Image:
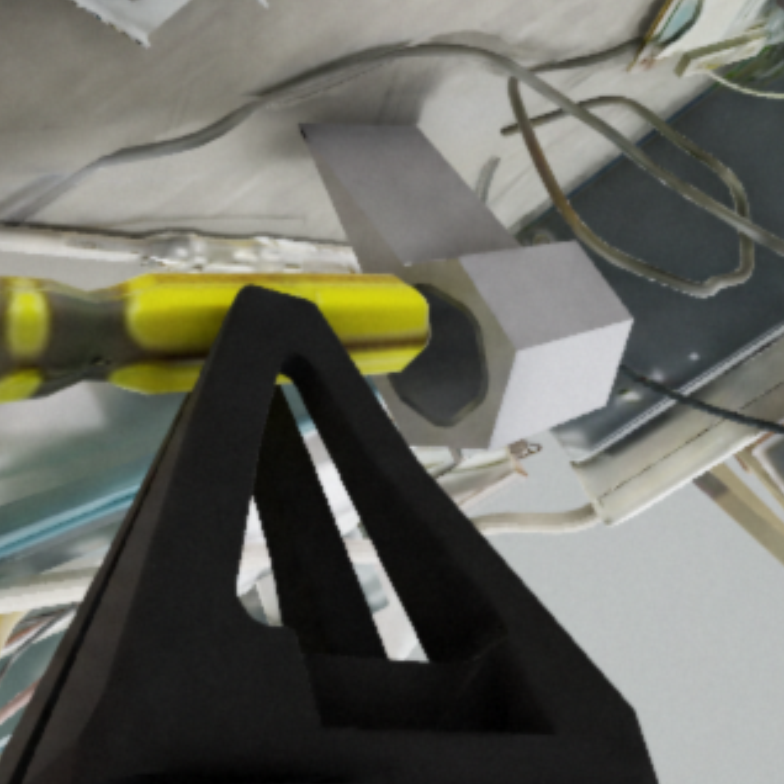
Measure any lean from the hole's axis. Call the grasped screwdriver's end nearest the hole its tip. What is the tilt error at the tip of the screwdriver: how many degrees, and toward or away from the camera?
4° toward the camera

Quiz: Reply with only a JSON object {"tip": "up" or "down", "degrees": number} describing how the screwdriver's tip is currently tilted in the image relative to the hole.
{"tip": "down", "degrees": 8}

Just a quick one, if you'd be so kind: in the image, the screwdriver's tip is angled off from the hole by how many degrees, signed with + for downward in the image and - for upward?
+8°

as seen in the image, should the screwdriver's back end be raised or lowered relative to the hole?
it should be lowered.

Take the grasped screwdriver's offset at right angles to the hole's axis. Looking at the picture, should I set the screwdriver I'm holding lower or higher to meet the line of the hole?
lower
